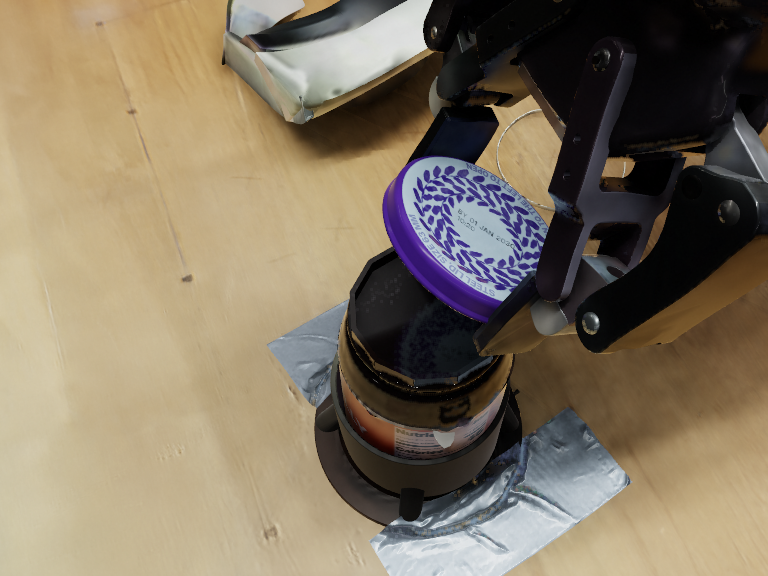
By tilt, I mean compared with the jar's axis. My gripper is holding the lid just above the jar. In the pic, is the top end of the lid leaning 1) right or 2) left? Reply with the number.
1
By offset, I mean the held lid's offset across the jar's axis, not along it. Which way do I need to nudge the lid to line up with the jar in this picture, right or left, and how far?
Left, 11.7 mm
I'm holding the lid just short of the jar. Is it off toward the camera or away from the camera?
It's off away from the camera.
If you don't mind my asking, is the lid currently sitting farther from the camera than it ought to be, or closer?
farther
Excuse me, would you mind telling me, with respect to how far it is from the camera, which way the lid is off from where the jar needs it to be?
Too far from the camera
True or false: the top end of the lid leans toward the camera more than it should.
False
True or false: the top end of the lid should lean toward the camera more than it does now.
True
